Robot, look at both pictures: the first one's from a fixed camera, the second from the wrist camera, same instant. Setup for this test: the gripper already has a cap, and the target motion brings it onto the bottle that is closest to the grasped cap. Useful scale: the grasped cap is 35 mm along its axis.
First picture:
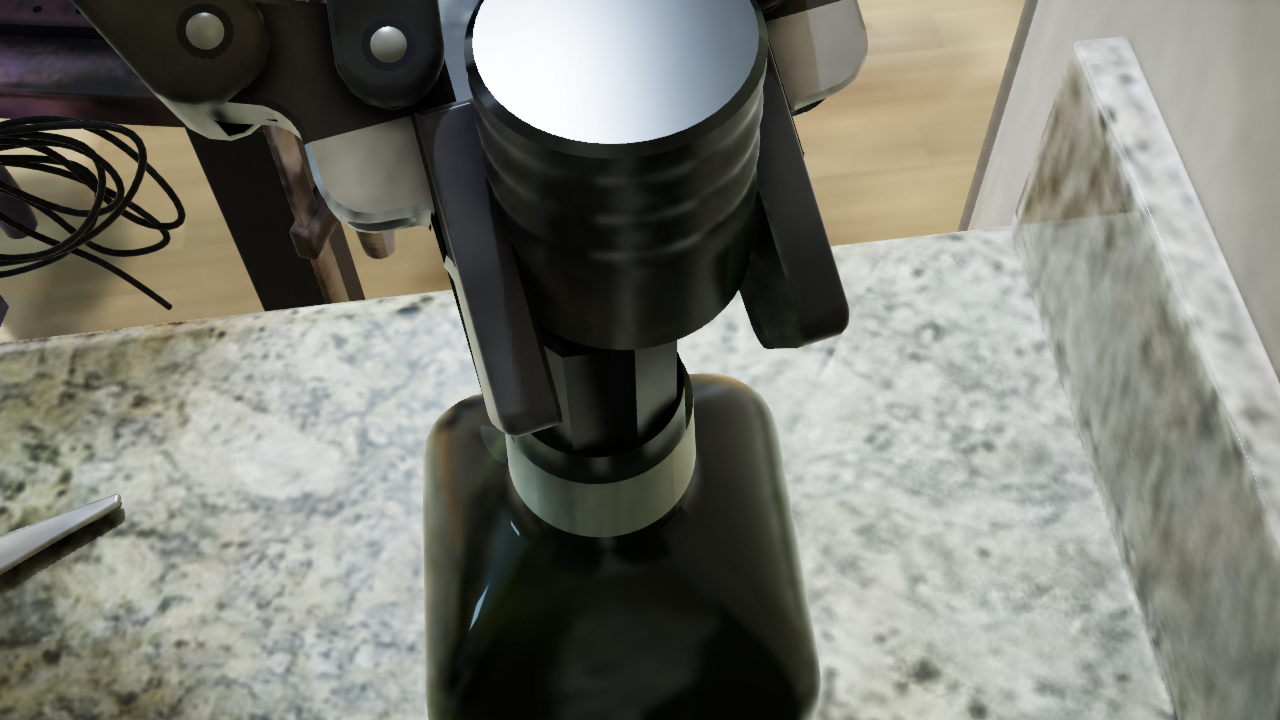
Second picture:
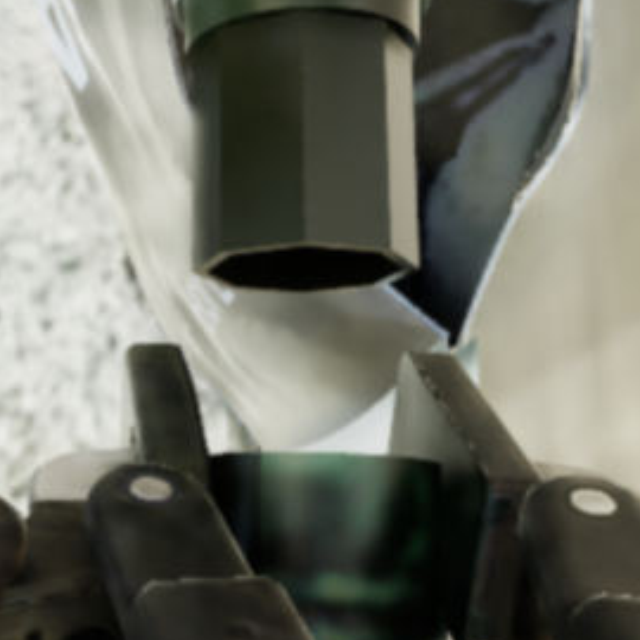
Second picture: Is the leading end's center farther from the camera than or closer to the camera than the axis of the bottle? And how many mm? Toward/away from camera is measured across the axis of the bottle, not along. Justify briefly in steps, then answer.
The second picture: leading end at (308,463), bottle at (303,270)
The first picture: leading end at (624,243), bottle at (588,281)
Let g be the gap along the axis, d the offset away from the second picture's camera, and s the offset to the right in the second picture
s ≈ 0.2 mm
In the second picture it looks 23.1 mm out along the axis: 0.97 g + 0.24 d = 23.1
In the first picture it looks 4.3 mm out along the axis: 0.58 g - 0.73 d + 0.36 s = 4.3
Solving: g = 21.1 mm, d = 11.0 mm
=> 11.0 mm farther
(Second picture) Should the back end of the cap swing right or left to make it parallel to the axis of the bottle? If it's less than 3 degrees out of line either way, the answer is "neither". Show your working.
Leading end at (308,463)
10 mm back along its center line: (308,548)
If it were straight, that would be at (309,548)
The difference has a component of 0.5 px left
At about 8.66 px/mm, that's 0.5 / 8.66 = 0.1 mm
Its back end leans asin(0.1 / 10) = 1° that way, so its leading end points right
=> neither
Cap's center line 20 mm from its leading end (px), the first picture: (619,135)
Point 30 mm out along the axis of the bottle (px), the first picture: (576,138)
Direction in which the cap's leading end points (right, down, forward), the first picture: [0.02, 0.52, 0.85]
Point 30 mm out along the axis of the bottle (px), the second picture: (307,535)
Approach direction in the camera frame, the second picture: [0.03, -0.98, 0.22]
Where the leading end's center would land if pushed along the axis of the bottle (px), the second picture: (305,291)
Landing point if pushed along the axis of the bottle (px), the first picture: (628,337)
